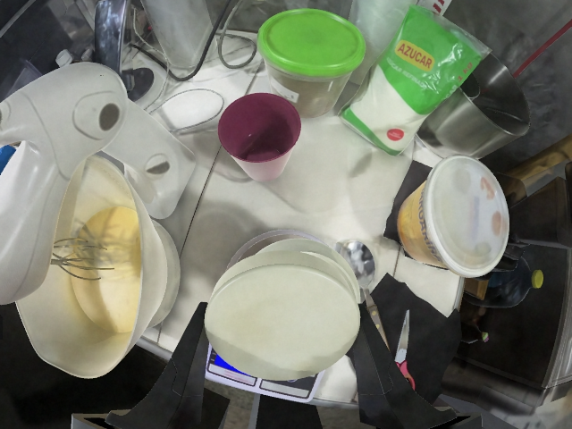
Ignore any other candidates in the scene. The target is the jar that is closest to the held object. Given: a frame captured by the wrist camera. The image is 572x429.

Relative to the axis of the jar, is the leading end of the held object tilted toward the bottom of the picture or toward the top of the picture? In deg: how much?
up, 27°
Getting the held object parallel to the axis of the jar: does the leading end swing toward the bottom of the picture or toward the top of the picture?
down
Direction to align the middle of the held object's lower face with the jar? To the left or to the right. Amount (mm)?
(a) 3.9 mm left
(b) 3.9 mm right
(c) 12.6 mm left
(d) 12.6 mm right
d
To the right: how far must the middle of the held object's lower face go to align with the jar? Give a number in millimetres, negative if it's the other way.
12.6
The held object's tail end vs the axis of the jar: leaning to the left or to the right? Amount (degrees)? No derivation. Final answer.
right, 1°
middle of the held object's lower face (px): (282, 316)
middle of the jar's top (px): (302, 309)
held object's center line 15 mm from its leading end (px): (283, 334)
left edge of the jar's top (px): (243, 309)
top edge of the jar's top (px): (302, 251)
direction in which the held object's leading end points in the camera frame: [-0.04, -0.26, 0.96]
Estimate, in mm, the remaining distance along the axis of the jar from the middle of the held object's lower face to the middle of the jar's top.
Unclear when looking along the axis: roughly 8 to 25 mm. A look from the side would settle it.
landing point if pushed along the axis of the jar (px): (281, 310)
